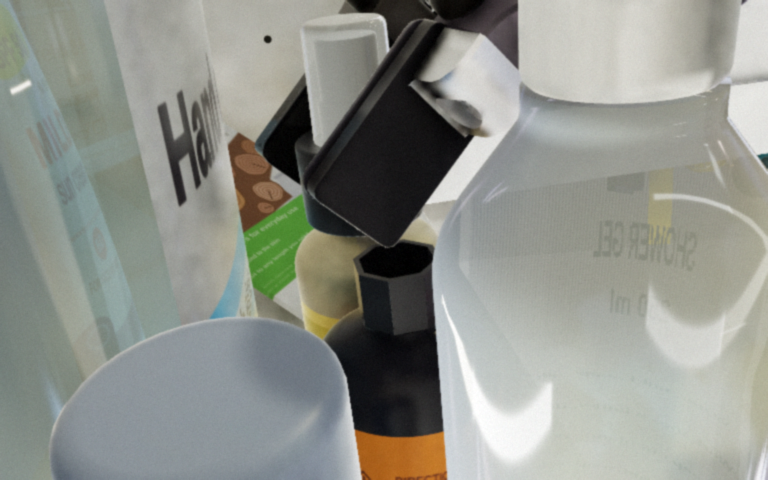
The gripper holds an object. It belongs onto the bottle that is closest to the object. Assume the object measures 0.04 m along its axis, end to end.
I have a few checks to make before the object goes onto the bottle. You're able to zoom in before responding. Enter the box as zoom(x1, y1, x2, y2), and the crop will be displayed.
zoom(210, 40, 620, 450)
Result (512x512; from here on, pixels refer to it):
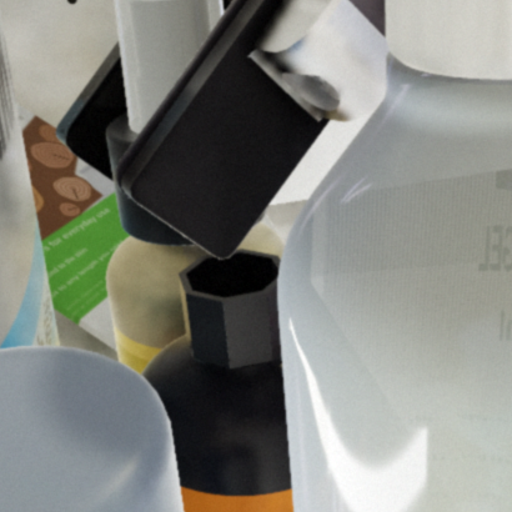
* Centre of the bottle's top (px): [233, 273]
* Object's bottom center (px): [194, 214]
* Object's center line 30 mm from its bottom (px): [173, 41]
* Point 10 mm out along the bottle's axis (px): [228, 224]
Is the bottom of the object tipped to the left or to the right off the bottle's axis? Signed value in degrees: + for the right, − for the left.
0
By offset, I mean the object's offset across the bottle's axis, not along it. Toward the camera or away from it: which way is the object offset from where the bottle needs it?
Toward
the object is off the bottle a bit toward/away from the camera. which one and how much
toward, 3.6 mm
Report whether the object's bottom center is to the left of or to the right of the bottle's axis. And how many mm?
Left, 5.7 mm
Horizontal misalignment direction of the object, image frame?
left
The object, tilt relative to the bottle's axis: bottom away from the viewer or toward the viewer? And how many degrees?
Away, 1°
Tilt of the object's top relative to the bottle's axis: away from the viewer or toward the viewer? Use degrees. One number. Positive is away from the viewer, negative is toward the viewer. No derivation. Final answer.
-1
